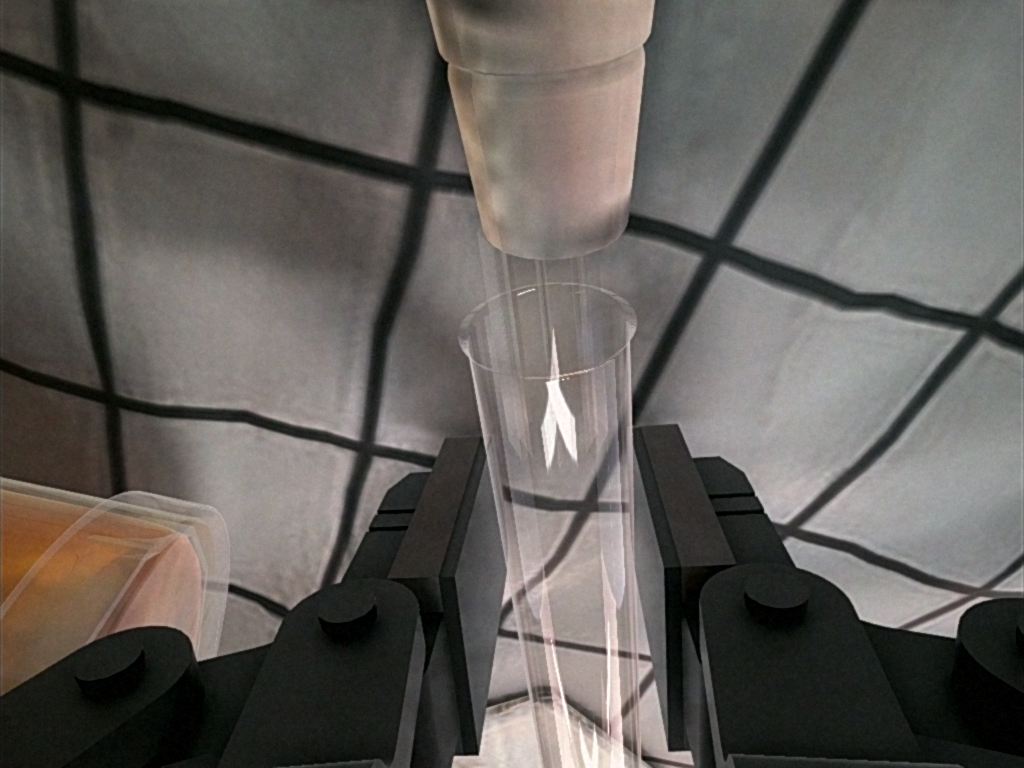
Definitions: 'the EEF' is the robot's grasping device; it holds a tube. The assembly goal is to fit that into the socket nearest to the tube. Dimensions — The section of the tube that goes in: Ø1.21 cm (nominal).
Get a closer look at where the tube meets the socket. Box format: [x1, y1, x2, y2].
[300, 70, 730, 500]
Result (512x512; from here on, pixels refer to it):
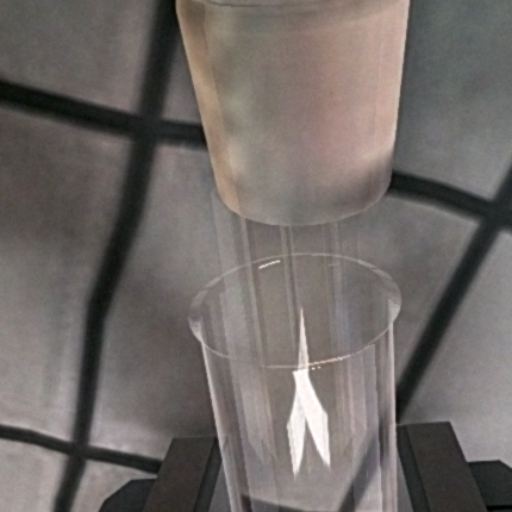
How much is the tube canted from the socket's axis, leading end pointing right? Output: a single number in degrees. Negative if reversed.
-1
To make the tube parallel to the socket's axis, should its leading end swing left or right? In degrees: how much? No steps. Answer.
Right, 1 deg
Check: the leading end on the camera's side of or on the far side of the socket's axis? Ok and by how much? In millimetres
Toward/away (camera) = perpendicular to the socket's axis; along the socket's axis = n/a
Far side, 3.0 mm
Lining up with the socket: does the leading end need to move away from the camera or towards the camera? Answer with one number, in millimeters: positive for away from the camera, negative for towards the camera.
-3.0
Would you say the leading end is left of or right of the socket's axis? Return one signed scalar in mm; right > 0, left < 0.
-1.9
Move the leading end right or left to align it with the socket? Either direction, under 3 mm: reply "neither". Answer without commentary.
neither
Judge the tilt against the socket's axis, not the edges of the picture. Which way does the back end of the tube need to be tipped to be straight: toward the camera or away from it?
The back end needs to be tipped away from the camera.
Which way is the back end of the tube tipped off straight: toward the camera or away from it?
The back end is tipped toward the camera.
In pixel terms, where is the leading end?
(281, 184)
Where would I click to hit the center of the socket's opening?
(303, 184)
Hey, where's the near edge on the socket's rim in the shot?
(307, 223)
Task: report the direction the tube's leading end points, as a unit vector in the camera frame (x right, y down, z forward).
[-0.11, -0.81, -0.57]
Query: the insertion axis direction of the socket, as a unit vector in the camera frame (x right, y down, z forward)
[-0.09, -0.76, -0.64]
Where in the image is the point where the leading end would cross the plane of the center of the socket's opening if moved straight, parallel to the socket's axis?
(280, 170)
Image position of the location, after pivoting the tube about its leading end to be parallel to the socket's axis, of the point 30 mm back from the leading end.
(301, 425)
